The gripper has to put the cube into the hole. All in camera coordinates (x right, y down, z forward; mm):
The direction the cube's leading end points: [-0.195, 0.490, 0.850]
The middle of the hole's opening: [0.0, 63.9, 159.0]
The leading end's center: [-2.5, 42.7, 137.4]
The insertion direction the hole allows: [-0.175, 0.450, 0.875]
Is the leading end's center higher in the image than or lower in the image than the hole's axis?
higher

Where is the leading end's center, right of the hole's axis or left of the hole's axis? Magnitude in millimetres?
left, 7.6 mm

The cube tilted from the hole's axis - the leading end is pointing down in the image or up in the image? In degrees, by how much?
down, 2.7 degrees

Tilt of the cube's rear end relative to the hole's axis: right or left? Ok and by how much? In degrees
right, 1.2 degrees
